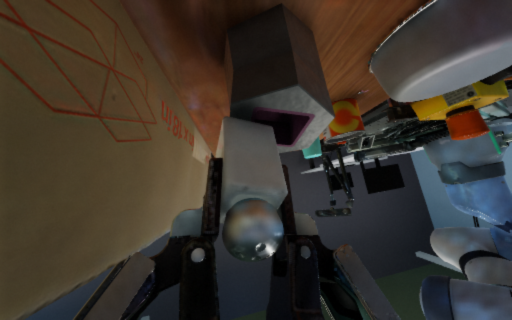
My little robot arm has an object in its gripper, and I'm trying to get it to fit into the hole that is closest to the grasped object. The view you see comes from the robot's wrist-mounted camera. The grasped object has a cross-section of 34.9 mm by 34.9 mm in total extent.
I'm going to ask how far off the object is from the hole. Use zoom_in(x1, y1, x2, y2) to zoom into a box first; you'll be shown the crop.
zoom_in(160, 80, 390, 310)
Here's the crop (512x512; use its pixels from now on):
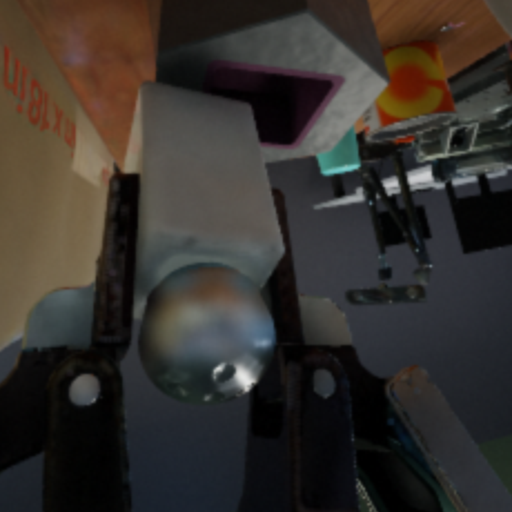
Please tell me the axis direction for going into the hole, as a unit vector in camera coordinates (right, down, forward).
[-0.01, -0.89, 0.46]
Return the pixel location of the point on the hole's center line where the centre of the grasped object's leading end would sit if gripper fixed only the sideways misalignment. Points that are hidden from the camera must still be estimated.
[262, 137]
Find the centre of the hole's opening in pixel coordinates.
[260, 111]
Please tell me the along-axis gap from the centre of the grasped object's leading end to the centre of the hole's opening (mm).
10.5 mm
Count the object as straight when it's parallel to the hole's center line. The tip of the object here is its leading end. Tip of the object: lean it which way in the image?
Right
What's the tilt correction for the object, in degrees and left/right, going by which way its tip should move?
7° right
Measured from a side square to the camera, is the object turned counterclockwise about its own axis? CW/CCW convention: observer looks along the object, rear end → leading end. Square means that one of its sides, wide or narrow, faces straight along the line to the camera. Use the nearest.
no
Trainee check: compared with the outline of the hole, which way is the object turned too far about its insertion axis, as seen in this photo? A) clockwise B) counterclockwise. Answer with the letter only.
A
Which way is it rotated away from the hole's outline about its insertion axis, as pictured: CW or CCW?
CW
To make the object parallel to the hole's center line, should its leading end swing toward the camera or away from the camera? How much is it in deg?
toward, 23 degrees
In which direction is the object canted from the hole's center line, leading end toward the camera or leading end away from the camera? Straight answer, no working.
away
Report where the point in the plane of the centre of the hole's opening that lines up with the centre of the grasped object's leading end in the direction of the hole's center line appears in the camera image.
[185, 111]
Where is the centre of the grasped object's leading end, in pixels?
[185, 137]
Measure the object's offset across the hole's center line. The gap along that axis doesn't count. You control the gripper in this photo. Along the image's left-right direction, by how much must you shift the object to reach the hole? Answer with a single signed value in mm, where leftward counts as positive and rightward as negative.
-25.3 mm
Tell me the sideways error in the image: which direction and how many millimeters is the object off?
Left, 25.3 mm
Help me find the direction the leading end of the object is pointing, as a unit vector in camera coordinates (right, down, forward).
[-0.12, -0.63, 0.77]
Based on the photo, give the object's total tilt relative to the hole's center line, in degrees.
24 degrees
